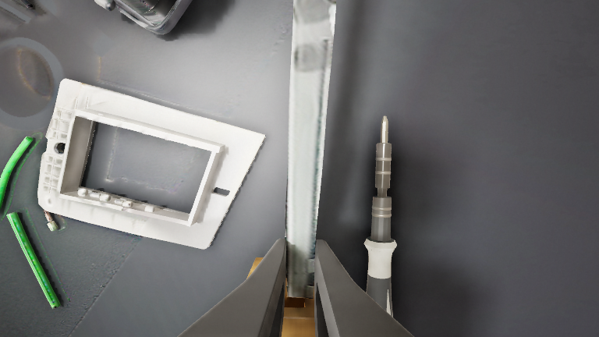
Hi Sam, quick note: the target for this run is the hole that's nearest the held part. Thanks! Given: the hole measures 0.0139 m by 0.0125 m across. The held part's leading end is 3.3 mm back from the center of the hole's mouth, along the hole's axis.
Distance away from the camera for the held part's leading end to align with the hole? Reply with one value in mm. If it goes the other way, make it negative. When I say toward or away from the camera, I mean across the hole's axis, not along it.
-2.2

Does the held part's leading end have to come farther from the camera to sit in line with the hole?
No

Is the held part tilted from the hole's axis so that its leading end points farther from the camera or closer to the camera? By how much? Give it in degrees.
Farther, 19°

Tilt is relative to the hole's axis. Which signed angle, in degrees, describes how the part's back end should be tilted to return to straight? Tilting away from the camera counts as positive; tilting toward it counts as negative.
+19°

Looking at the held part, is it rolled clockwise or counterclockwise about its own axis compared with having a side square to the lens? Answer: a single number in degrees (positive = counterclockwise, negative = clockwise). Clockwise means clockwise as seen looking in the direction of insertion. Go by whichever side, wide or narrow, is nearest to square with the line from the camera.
-1

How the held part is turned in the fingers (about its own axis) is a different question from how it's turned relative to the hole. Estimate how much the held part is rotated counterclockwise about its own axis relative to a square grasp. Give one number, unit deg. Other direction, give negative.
-2

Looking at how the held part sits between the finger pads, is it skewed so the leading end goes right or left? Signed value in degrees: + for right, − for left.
0
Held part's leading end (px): (300, 288)
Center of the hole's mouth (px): (288, 298)
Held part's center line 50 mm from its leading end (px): (305, 172)
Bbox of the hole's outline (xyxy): [271, 289, 305, 308]
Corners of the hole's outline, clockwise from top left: (274, 289), (305, 291), (305, 308), (271, 306)
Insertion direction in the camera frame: [-0.03, 1.00, 0.07]
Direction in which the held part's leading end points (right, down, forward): [-0.03, 0.92, 0.39]
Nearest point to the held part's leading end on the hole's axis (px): (289, 290)
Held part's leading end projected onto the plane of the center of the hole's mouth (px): (300, 296)
